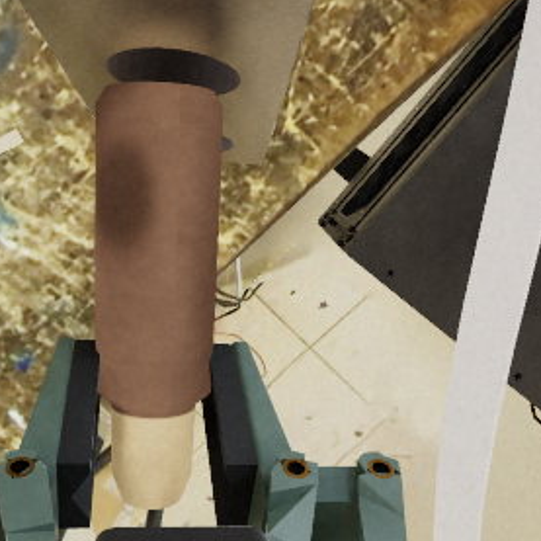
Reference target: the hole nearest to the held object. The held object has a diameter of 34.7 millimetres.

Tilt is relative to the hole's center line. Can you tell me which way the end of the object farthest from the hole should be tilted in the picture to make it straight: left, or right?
Left
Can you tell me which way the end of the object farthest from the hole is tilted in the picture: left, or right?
Right
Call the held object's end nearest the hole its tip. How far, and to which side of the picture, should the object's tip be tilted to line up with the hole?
4.2° to the right
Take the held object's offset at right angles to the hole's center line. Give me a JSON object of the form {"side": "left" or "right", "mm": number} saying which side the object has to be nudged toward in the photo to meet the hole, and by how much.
{"side": "right", "mm": 3.2}
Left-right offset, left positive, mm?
3.2 mm
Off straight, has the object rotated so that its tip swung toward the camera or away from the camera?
Toward the camera
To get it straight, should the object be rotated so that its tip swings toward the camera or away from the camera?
Away from the camera
